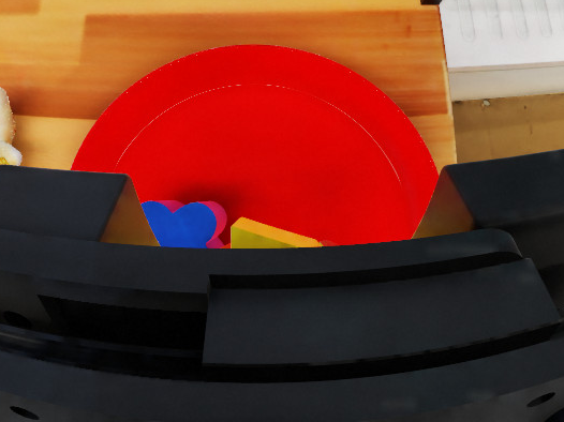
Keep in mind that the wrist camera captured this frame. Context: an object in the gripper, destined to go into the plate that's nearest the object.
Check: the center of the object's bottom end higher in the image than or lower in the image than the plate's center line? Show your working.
Leading end at (279, 280), plate at (251, 236)
Gap along the axis ≈ 44.3 mm
Pushed straight in, it lands at (276, 263)
Its miss has a component of 26.4 px toward the bottom of the picture
Scale that way ≈ 2.15 px/mm
Offset = 26.4 / 2.15 = 12.3 mm
=> lower
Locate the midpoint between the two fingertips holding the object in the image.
(276, 251)
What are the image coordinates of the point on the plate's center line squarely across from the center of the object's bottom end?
(248, 247)
